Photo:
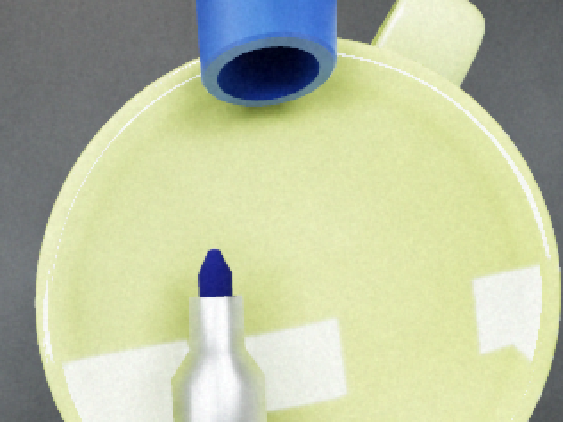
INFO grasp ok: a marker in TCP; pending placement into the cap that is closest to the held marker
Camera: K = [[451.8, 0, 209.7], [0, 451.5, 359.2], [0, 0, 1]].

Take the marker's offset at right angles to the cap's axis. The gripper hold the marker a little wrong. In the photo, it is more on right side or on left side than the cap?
Left side

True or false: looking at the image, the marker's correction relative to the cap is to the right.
True

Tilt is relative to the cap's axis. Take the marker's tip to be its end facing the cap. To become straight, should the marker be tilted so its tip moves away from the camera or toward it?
It should be tilted so its tip moves away from the camera.

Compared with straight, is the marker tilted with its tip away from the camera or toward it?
It's tilted with its tip toward the camera.

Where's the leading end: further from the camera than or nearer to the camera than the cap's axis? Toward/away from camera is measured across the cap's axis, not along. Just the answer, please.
Nearer

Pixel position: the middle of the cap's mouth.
[267, 76]

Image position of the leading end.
[214, 247]

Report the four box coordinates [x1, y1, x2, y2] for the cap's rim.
[218, 46, 319, 100]

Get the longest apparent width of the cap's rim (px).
103

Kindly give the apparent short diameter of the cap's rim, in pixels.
52

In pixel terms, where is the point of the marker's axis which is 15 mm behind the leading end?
[217, 360]

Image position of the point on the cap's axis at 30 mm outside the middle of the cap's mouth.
[276, 306]

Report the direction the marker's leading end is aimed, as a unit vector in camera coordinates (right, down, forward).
[-0.04, -0.98, -0.17]

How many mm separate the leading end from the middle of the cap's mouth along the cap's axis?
21.9 mm

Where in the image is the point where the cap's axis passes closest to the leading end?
[274, 247]

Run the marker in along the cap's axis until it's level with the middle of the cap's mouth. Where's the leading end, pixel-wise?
[205, 70]
